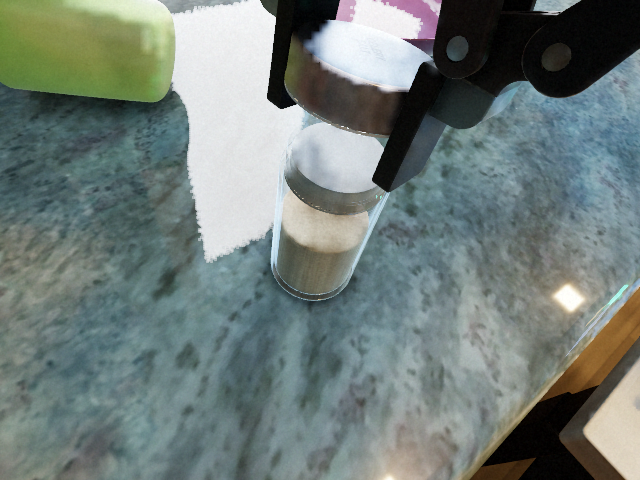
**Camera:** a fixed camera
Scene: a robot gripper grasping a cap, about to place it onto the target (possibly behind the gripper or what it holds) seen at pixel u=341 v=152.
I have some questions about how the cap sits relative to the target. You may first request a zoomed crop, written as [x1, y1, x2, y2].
[230, 0, 510, 280]
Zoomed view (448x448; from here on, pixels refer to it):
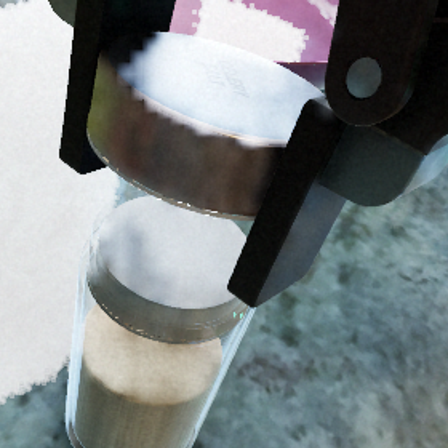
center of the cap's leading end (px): [201, 156]
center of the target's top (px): [178, 243]
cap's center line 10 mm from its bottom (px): [217, 105]
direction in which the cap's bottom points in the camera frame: [-0.23, 0.67, 0.71]
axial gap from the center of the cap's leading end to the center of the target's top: 0.0235 m
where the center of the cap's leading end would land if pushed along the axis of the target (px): [177, 244]
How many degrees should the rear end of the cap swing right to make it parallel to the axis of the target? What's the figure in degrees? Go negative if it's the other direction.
-3
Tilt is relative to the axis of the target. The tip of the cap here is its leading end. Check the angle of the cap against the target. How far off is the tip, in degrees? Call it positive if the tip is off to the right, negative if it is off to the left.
-3°
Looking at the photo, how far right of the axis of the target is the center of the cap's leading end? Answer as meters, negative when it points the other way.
-0.0001
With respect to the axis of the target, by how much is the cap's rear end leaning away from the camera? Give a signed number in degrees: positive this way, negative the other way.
10
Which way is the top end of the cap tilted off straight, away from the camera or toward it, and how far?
Away from the camera, 10 degrees
